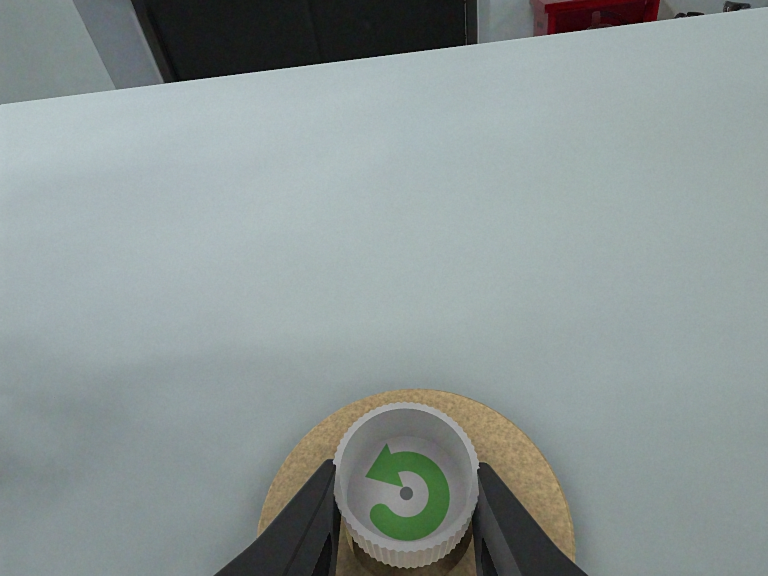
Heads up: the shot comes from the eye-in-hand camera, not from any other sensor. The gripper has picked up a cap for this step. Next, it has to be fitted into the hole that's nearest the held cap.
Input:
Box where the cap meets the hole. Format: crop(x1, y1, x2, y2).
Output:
crop(300, 326, 550, 576)
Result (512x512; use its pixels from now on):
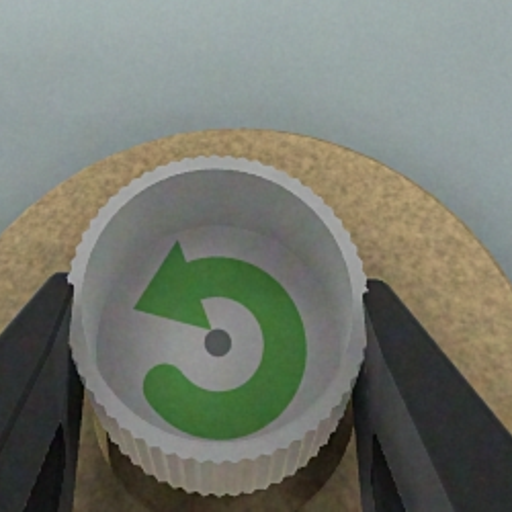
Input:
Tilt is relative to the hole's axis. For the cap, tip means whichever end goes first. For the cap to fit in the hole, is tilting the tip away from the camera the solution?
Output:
No
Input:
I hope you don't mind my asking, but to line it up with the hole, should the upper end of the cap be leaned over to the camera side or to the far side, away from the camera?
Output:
Far side
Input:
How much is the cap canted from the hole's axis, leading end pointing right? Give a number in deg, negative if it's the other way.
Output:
-3.5
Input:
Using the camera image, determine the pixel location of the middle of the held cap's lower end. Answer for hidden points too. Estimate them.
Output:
(217, 348)
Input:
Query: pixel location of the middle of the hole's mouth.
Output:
(222, 383)
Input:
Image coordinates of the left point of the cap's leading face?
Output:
(87, 376)
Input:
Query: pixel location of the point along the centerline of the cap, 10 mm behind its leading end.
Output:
(216, 317)
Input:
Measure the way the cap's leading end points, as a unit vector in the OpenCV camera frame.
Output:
[0.04, 0.67, 0.74]
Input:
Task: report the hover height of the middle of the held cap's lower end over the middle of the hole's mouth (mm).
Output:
8.4 mm
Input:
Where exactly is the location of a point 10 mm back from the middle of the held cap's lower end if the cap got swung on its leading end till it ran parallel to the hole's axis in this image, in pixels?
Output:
(208, 304)
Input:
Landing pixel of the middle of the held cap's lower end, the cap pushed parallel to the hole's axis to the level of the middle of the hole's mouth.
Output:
(224, 380)
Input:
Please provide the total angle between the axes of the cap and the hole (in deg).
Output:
9.8°
